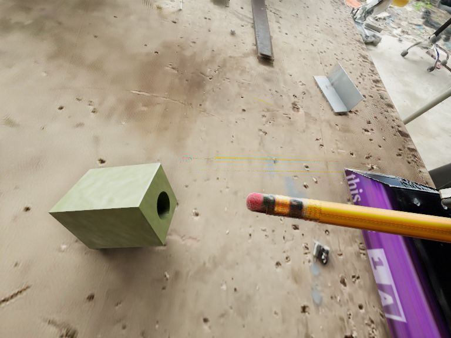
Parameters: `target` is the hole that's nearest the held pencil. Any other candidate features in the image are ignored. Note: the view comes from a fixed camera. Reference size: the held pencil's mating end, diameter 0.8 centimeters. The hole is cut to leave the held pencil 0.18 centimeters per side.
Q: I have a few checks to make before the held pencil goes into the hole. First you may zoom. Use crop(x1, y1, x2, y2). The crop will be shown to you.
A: crop(90, 90, 300, 300)
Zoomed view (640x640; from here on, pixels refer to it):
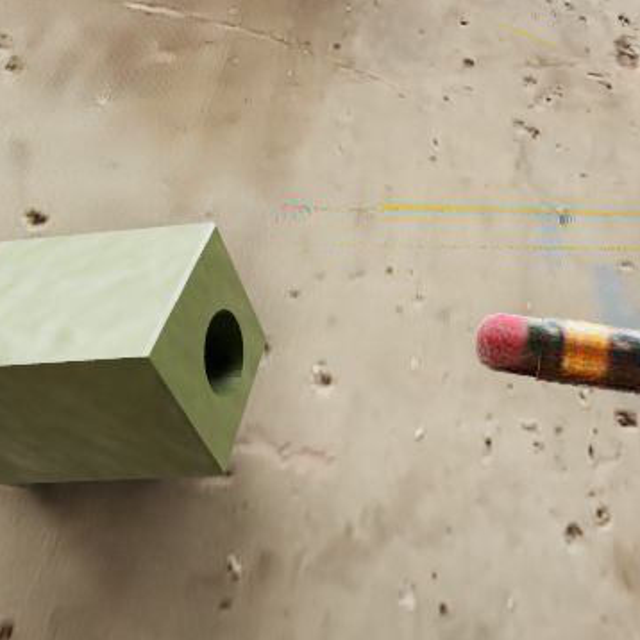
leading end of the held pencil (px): (475, 339)
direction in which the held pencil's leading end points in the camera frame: [-0.98, -0.12, 0.16]
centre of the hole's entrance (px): (225, 352)
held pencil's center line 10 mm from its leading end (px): (556, 350)
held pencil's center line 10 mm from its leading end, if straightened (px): (556, 333)
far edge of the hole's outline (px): (243, 351)

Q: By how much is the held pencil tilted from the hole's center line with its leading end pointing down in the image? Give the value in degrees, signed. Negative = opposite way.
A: -11.7

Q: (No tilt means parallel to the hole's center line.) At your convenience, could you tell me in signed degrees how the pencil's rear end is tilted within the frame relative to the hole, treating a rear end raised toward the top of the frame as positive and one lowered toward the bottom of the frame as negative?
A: -11.7°
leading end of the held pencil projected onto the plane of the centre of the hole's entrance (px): (223, 355)
